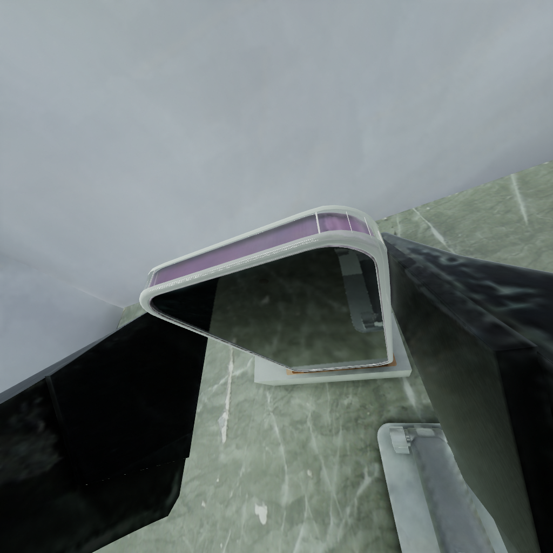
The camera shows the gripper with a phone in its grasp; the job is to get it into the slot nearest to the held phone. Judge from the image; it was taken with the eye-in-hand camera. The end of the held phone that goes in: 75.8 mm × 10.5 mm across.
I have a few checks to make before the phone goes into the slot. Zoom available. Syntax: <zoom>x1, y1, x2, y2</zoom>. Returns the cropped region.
<zoom>80, 180, 400, 500</zoom>
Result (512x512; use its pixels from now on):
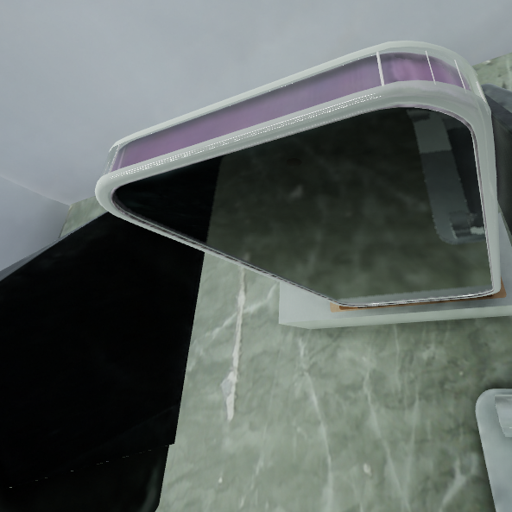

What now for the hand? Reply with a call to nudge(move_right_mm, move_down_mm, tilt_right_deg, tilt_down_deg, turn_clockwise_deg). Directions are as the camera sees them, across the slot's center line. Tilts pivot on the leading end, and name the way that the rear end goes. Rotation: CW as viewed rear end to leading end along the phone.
nudge(-3.8, -0.5, -1, 1, 0)

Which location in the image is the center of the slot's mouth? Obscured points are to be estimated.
(408,291)

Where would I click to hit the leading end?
(415,291)

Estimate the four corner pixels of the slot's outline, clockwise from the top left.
(338,287), (486,271), (493,296), (339,310)

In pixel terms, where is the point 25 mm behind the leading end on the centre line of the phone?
(404,281)

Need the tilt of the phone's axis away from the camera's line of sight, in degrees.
14

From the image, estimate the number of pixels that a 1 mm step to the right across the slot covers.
2.0

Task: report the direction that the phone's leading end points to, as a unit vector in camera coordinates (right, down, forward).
[0.43, 0.49, 0.76]

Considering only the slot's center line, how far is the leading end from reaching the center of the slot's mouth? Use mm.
Hard to tell from nearly end-on: probably 0 to 13 mm. A look from the side would help.

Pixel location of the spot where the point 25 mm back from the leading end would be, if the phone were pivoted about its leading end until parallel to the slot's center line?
(403,282)

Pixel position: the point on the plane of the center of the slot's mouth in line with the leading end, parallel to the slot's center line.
(416,292)
